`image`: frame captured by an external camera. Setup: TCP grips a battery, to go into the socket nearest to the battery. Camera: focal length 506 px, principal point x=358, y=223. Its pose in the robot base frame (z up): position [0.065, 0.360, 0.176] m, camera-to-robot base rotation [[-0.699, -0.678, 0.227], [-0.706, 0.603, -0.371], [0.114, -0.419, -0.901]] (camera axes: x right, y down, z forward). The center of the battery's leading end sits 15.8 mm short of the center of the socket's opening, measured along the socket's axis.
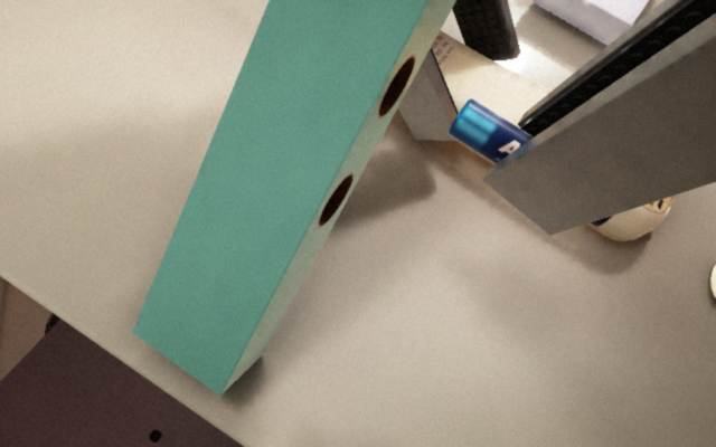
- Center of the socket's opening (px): x=397, y=87
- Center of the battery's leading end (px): x=458, y=115
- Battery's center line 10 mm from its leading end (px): x=492, y=136
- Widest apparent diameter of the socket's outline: 68 px
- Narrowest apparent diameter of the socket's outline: 14 px
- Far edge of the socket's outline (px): x=402, y=90
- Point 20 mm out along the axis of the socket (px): x=467, y=128
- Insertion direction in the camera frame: [-0.83, -0.53, 0.14]
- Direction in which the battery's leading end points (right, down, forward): [-0.83, -0.55, 0.10]
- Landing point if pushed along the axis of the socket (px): x=404, y=84
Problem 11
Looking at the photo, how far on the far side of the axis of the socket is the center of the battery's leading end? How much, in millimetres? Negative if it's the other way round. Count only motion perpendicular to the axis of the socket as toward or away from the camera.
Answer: 6.0
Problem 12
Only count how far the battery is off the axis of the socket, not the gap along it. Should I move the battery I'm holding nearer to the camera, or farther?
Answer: I should move it nearer.
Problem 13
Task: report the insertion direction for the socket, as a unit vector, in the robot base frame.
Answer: [0.98, 0.21, 0.00]
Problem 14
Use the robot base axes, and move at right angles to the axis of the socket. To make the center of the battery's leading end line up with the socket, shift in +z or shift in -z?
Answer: +z
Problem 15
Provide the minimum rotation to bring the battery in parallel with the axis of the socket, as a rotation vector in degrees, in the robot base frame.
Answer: [-1, 3, 0]
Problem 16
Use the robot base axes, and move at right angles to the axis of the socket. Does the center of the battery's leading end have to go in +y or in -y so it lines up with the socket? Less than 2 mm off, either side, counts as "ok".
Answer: +y
